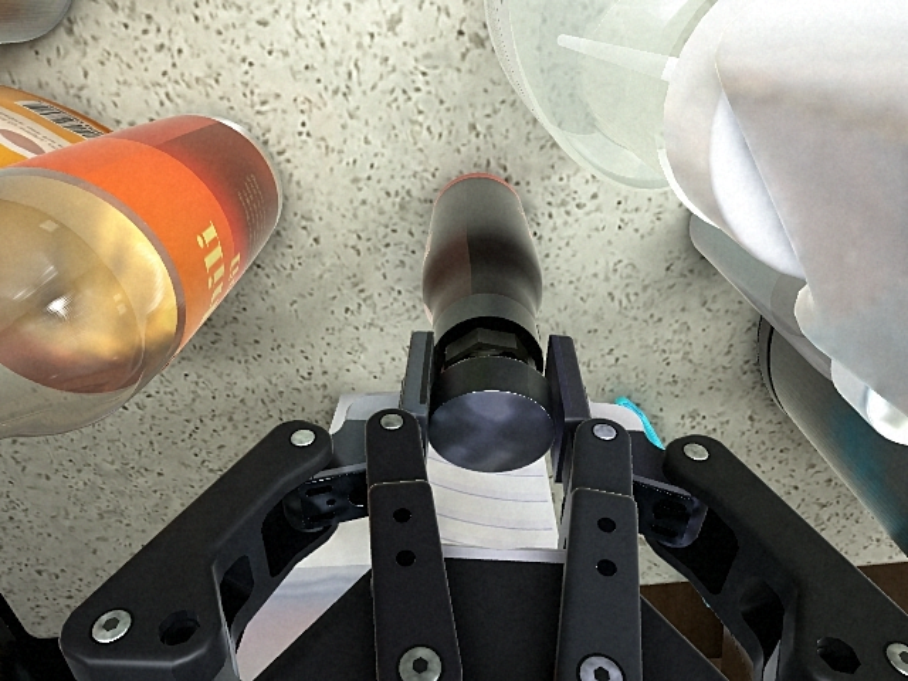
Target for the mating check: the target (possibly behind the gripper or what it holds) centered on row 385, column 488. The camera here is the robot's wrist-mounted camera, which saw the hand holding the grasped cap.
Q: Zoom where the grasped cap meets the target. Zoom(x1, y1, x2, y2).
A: zoom(380, 290, 600, 510)
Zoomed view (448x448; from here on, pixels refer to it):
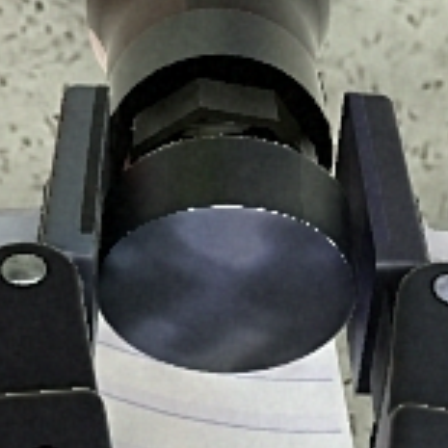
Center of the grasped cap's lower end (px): (225, 222)
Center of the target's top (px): (219, 196)
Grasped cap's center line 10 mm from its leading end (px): (225, 282)
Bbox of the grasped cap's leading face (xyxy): [100, 131, 352, 302]
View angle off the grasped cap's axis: 47 degrees
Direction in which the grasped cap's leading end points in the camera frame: [0.04, -0.67, 0.74]
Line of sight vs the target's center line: 31 degrees
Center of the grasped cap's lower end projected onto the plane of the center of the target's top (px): (223, 196)
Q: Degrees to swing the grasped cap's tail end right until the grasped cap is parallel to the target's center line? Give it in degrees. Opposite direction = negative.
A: 3
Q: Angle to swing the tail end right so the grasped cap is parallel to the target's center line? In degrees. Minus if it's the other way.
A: 3
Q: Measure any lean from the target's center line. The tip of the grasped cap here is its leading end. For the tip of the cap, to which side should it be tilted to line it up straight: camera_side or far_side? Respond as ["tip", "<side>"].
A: ["tip", "far_side"]
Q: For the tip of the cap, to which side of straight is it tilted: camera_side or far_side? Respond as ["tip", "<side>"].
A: ["tip", "camera_side"]
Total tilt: 15 degrees
